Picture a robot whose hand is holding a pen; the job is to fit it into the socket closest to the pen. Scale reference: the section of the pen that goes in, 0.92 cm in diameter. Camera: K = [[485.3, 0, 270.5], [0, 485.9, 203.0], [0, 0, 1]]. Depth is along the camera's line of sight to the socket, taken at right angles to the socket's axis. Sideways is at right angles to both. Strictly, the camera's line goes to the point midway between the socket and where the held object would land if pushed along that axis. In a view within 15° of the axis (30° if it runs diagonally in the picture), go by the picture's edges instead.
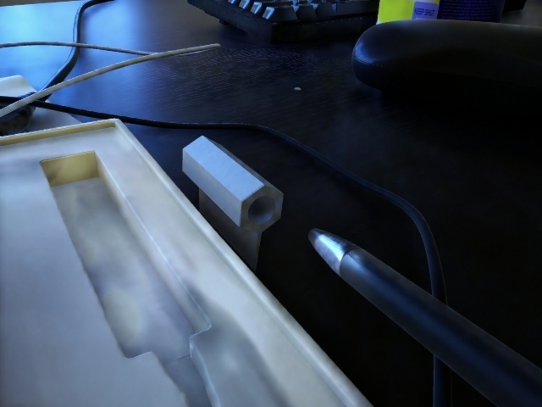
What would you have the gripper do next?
Tilt the pen's rear end 13° further from the camera, pivoting on its leading end. Shift the pen 4.5 mm toward the bottom of the picture and 7.3 mm nearer to the camera. Then guide it straight in.
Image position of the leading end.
(314, 234)
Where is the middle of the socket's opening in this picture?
(261, 210)
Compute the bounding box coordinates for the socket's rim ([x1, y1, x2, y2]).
[247, 195, 275, 224]
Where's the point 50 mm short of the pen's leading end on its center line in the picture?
(431, 322)
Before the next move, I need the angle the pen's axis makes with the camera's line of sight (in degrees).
36°
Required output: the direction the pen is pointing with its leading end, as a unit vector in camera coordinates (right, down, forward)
[-0.39, -0.30, 0.87]
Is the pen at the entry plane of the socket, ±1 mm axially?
no
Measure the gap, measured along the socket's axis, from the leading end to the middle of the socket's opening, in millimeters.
16.0 mm
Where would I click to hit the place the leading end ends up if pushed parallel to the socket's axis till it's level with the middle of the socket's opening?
(284, 210)
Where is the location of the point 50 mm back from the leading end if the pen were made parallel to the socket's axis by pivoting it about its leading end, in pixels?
(451, 347)
